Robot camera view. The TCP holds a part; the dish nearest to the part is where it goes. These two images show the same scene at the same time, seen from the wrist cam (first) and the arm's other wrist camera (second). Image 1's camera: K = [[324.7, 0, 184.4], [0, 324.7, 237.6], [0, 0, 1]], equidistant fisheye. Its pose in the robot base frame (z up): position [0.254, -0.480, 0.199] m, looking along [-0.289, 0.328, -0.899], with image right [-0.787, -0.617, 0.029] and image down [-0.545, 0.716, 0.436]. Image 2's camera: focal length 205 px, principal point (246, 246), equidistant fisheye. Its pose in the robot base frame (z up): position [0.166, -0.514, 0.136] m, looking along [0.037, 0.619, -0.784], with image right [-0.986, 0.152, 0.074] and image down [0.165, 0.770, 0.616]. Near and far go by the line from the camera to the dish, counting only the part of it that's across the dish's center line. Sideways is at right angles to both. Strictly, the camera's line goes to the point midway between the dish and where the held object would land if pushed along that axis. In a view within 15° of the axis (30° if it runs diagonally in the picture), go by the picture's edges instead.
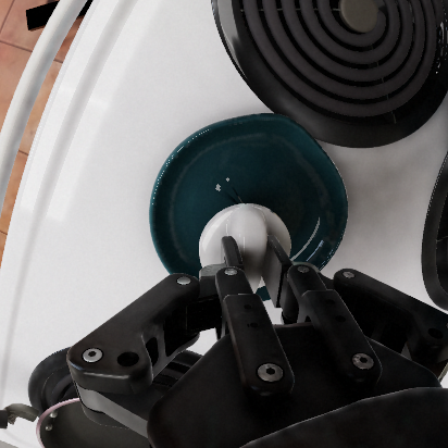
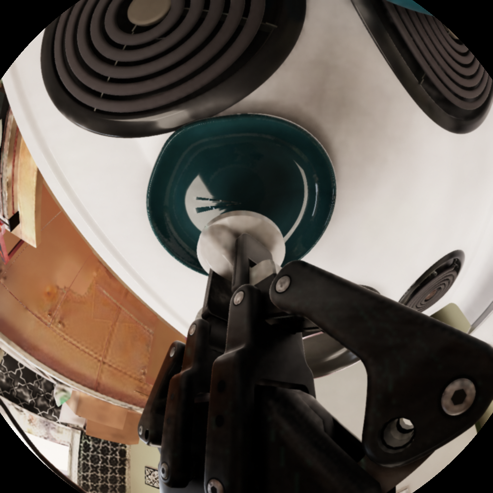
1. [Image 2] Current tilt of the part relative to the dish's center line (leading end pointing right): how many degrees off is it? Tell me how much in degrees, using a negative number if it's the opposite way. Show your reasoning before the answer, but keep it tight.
Leading end at (241, 249)
10 mm back along its center line: (241, 260)
If it were straight, that would be at (242, 260)
The difference has a component of 0.8 px left
At about 1.83 px/mm, that's 0.8 / 1.83 = 0.4 mm
Its rear end leans asin(0.4 / 10) = 2° that way, so its leading end points right
=> +2
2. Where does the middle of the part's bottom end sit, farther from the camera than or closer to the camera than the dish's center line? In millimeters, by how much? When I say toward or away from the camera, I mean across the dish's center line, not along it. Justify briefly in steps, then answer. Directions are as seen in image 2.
Image 2: leading end at (241, 249), dish at (243, 213)
Image 1: leading end at (244, 247), dish at (255, 221)
Let g be the gap along the axis, d the offset away from image 2's camera, and s the offset to the right in image 2
s ≈ -3.7 mm
In image 2 it looks 20.6 mm out along the axis: 0.48 g + 0.87 d + 0.03 s = 20.6
In image 1 it looks -12.4 mm across the axis (right is positive): -0.97 d + 0.26 s = -12.4
Solving: g = 21.8 mm, d = 11.8 mm
=> 11.8 mm farther
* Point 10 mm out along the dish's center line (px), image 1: (259, 228)
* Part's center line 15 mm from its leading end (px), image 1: (249, 259)
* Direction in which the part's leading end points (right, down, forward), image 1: [-0.01, -0.39, 0.92]
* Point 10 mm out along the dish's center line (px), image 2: (244, 221)
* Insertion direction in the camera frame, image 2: [-0.07, -0.62, 0.78]
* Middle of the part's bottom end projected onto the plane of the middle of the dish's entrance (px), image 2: (239, 229)
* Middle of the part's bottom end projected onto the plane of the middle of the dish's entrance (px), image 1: (237, 231)
